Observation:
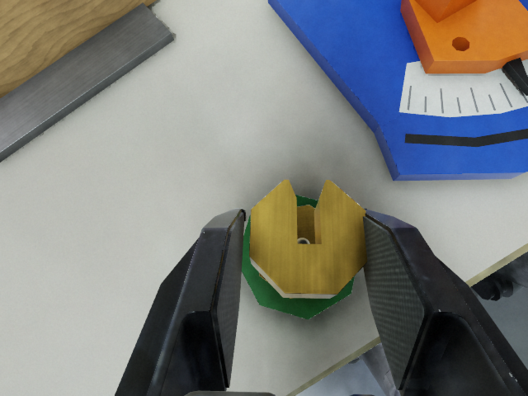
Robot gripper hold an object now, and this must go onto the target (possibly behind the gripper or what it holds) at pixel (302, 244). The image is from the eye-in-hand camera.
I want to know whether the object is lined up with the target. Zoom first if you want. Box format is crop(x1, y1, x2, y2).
crop(240, 150, 430, 340)
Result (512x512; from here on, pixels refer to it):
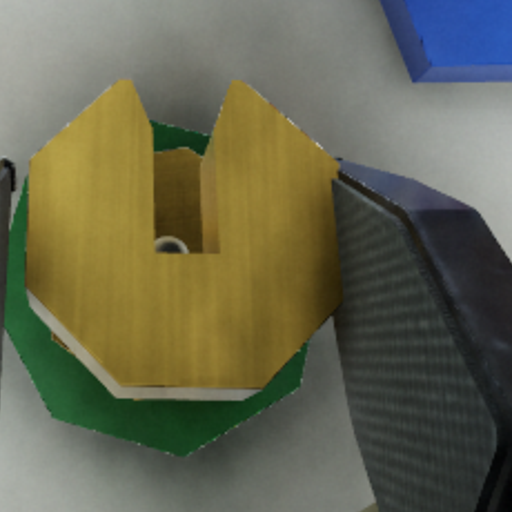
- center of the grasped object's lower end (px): (174, 251)
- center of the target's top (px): (169, 254)
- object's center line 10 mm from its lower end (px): (183, 229)
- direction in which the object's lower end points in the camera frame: [0.02, 0.38, 0.92]
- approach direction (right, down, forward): [0.05, 0.27, 0.96]
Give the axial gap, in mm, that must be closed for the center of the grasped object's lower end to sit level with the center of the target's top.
Can't tell exactly when looking along the axis: probably 1 to 13 mm. A side view would settle it.
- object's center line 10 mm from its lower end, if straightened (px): (180, 240)
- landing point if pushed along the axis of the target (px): (172, 254)
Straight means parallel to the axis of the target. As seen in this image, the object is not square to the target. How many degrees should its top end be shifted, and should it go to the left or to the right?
2 degrees, to the left
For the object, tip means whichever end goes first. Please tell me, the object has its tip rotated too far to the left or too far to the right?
Too far to the left.
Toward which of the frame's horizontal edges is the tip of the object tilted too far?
Toward the bottom edge
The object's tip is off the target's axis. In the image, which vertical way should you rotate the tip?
Up
